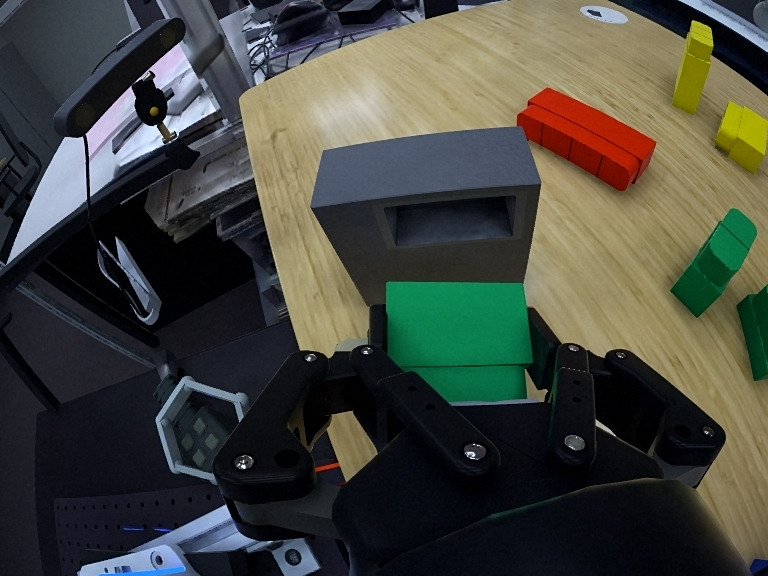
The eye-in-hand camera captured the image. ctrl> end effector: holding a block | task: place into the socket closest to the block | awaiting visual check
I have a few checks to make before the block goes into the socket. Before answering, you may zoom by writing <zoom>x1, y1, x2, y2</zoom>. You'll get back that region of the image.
<zoom>270, 160, 630, 520</zoom>
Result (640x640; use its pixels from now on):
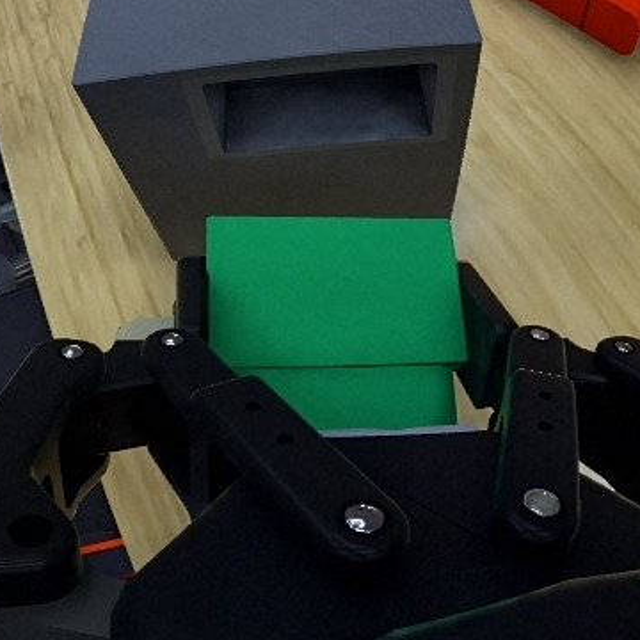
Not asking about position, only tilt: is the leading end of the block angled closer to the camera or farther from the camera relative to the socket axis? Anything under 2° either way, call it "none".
Closer
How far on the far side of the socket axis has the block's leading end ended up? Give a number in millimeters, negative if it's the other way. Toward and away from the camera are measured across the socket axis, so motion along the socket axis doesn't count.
11
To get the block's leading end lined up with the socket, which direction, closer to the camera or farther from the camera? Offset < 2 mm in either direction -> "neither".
Closer
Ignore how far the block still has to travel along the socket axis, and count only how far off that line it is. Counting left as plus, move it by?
-3 mm
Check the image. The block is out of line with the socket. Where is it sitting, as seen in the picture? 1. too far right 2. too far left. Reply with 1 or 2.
2
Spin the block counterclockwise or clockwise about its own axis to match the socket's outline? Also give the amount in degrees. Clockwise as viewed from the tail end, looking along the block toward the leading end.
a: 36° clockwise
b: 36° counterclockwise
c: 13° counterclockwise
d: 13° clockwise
c
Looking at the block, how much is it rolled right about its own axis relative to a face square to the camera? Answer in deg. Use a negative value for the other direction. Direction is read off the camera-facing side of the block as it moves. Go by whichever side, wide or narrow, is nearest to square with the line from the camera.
12
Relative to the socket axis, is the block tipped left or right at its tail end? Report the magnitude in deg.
Right, 1°
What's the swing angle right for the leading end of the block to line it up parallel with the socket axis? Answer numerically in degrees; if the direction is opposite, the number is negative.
1
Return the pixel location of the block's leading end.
[323, 243]
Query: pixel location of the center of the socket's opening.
[323, 110]
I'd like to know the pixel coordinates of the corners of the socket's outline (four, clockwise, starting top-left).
[200, 84], [438, 62], [431, 136], [224, 153]
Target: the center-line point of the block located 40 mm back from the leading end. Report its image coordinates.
[331, 389]
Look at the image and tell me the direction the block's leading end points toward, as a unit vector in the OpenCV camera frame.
[0.01, -0.90, 0.43]
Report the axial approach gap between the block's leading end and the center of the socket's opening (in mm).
37 mm
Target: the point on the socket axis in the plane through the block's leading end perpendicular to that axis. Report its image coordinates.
[332, 223]
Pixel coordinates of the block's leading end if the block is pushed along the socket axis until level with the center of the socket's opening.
[316, 133]
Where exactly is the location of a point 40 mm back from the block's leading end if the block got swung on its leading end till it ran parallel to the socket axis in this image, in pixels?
[328, 387]
